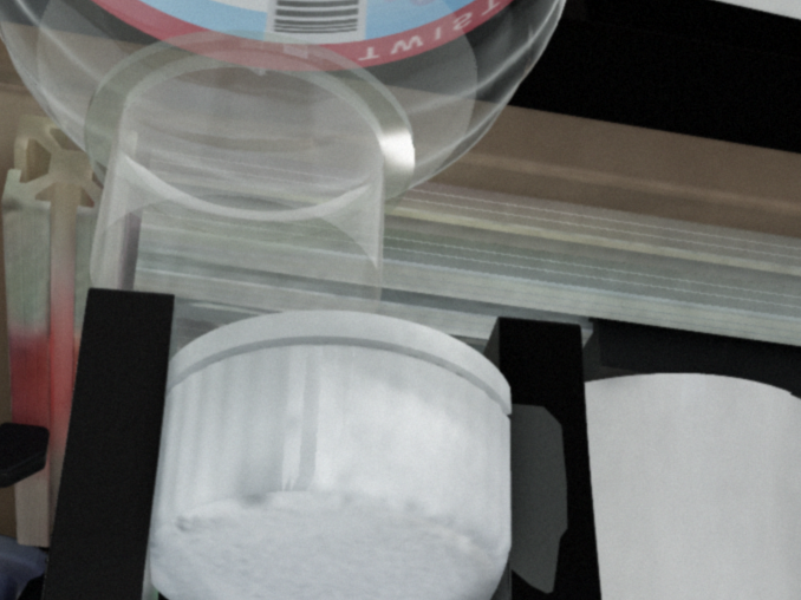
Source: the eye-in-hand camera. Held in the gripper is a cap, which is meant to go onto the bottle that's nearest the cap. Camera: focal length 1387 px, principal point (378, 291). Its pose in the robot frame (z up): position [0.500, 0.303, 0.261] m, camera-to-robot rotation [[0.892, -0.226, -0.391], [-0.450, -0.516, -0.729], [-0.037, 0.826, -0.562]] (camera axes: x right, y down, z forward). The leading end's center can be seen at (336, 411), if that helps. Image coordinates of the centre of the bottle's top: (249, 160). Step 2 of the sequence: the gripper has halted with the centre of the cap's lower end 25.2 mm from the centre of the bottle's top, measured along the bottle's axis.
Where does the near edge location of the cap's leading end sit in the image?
(351, 311)

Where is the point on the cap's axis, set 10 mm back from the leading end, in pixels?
(329, 525)

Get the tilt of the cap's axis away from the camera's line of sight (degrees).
60 deg

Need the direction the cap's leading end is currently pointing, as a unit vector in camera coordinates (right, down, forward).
[0.03, -0.82, 0.58]

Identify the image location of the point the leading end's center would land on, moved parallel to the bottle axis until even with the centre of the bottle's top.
(351, 165)

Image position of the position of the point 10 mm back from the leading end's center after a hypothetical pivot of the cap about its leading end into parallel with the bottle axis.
(329, 526)

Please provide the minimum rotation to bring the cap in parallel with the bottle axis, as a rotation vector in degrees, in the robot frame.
[1, -1, 0]

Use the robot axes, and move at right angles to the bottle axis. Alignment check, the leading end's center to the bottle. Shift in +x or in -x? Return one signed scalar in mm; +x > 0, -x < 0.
-8.0

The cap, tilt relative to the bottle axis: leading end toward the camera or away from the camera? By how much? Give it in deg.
Away, 1 deg

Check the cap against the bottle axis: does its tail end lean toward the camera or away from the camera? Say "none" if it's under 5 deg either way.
none

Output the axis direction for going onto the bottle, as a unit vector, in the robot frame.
[0.00, 0.00, -1.00]
